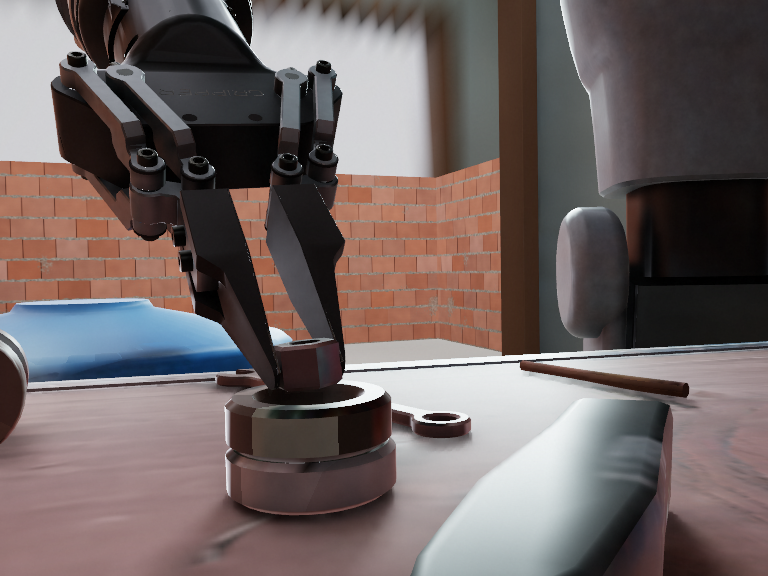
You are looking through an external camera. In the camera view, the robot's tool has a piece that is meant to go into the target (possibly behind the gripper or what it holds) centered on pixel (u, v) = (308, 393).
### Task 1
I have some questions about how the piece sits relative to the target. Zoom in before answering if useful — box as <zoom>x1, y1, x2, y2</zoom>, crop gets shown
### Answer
<zoom>210, 260, 390, 440</zoom>
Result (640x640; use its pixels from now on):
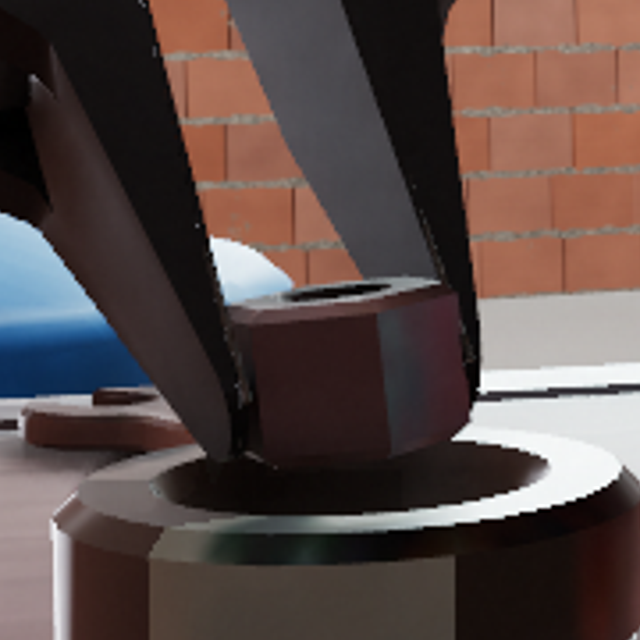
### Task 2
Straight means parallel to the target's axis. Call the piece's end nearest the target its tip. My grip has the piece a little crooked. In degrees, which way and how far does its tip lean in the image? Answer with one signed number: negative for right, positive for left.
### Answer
-5°
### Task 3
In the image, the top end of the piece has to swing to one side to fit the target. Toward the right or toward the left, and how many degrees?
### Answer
Toward the right, 5°
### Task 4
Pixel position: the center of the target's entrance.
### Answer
[351, 475]
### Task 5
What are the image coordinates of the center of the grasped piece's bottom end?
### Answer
[352, 445]
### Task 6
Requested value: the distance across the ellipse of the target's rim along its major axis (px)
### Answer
392
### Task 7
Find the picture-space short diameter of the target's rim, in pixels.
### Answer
74
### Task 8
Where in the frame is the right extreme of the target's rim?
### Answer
[546, 467]
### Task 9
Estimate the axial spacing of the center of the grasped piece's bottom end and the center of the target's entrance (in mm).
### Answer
1.9
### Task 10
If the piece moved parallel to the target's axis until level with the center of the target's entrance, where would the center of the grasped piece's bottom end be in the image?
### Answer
[352, 474]
